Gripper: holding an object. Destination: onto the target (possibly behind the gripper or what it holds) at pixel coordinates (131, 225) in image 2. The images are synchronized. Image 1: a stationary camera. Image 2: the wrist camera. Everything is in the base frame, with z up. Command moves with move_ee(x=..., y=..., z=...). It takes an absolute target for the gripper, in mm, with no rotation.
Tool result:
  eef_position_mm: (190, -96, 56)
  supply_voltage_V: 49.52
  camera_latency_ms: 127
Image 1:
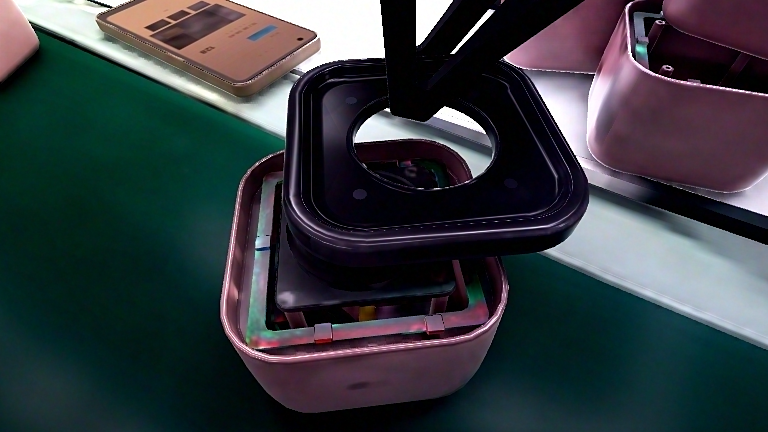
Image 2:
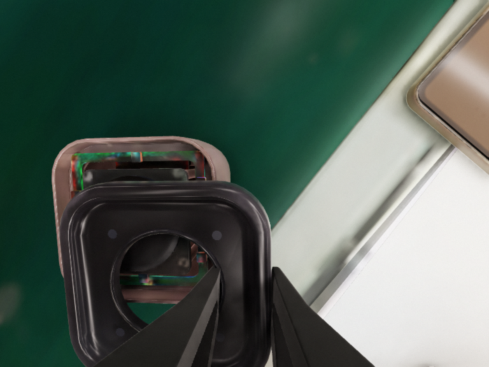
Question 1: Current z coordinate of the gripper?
56 mm

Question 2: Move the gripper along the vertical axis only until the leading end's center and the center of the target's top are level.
move_ee(x=190, y=-96, z=48)
